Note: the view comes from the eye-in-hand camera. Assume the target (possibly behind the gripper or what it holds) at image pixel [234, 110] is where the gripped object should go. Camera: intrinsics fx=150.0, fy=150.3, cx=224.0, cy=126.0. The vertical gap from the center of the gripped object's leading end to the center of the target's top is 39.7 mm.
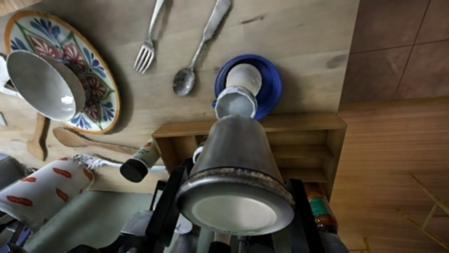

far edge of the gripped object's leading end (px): [231, 155]
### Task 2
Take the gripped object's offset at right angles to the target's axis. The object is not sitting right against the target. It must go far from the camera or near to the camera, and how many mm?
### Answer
Near to the camera, by 6.3 mm.
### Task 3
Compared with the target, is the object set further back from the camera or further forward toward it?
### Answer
Further back
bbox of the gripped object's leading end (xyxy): [209, 114, 265, 156]
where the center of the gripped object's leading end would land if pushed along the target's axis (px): [241, 118]
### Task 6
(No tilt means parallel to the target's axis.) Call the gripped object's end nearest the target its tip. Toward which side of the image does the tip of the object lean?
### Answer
Left
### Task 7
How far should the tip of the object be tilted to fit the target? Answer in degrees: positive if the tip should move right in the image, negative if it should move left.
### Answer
+6°
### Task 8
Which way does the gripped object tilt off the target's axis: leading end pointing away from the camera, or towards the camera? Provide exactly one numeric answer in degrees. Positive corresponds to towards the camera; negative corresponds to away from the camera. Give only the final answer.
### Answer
8
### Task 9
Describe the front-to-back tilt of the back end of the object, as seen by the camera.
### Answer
Leaning away from the camera
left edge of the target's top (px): [214, 106]
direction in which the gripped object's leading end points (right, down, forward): [0.10, -0.61, 0.79]
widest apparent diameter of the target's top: 41 px
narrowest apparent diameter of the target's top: 37 px
